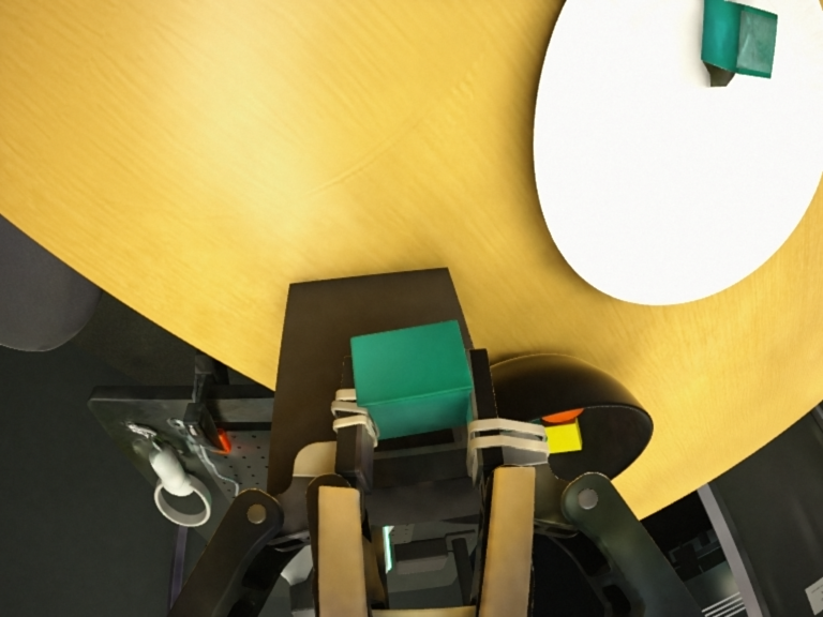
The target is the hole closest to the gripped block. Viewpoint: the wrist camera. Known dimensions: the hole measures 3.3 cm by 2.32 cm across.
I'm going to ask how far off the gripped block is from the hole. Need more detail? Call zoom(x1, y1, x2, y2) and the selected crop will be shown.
zoom(240, 310, 490, 560)
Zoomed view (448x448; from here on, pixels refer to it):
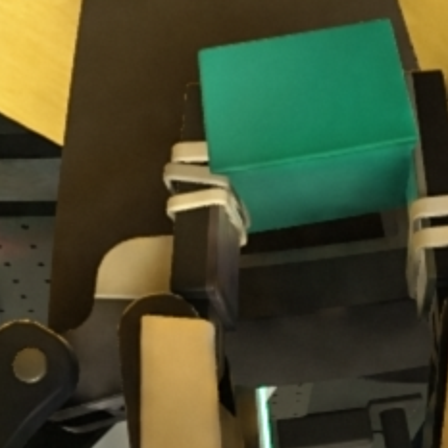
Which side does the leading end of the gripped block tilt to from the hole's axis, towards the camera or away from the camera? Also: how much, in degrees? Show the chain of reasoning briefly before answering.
Leading end at (317, 168)
30 mm back along its center line: (304, 103)
If it were straight, that would be at (313, 64)
The difference has a component of 34.8 px towards the camera
At about 4.53 px/mm, that's 34.8 / 4.53 = 7.7 mm
Its rear end leans asin(7.7 / 30) = 15° that way, so its leading end points away from the camera
So: Away, 15°
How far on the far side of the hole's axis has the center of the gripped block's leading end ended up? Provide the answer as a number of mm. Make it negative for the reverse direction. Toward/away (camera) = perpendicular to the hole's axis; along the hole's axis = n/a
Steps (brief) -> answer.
Leading end at (317, 168), hole at (308, 197)
Gap along the axis ≈ 6.9 mm
Pushed straight in, it lands at (317, 187)
Its miss has a component of 9.5 px away from the camera
Scale that way ≈ 4.06 px/mm
Offset = 9.5 / 4.06 = 2.3 mm
So: +2.3
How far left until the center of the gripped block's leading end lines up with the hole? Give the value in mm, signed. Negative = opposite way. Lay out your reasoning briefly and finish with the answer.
Leading end at (317, 168), hole at (308, 197)
Gap along the axis ≈ 6.9 mm
Pushed straight in, it lands at (317, 187)
Its miss has a component of 9.6 px right
Scale that way ≈ 4.95 px/mm
Offset = 9.6 / 4.95 = 1.9 mm
So: +1.9
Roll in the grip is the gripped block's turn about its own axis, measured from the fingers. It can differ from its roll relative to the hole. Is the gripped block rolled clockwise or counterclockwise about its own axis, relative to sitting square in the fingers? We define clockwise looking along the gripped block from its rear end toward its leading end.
Counterclockwise
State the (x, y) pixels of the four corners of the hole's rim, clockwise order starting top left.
(223, 160), (378, 142), (400, 235), (230, 256)
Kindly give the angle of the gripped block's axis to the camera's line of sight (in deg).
21°
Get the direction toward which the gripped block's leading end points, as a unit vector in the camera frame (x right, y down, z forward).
[0.08, 0.55, 0.83]
